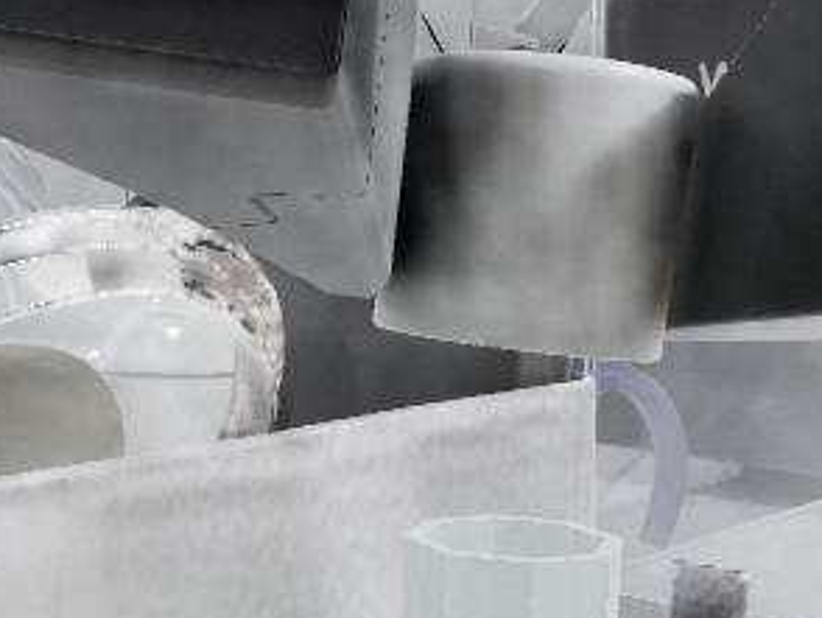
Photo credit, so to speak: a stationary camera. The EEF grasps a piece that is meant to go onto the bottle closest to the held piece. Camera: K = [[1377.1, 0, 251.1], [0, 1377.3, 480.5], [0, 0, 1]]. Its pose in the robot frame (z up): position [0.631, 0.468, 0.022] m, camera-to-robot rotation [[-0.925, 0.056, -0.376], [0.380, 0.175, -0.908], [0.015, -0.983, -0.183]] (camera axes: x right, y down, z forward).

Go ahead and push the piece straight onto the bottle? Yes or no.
No. Tilt the piece's tail end 6 degrees left, pivoting on its leading end. Then slide it straight on.

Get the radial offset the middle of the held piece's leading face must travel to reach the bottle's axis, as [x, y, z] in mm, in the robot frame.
[-0.7, 0.4, 0.0]

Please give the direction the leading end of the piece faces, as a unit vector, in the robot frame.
[0.10, -0.03, -0.99]

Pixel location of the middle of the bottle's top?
(513, 536)

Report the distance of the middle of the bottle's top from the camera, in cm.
11.6 cm

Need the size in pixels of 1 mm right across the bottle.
12.3

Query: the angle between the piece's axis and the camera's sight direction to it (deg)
87 degrees

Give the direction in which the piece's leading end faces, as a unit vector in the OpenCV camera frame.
[-0.12, 0.98, 0.17]

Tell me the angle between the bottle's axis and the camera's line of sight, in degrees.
78 degrees

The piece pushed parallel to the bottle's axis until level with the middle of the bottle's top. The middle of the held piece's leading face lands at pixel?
(504, 536)
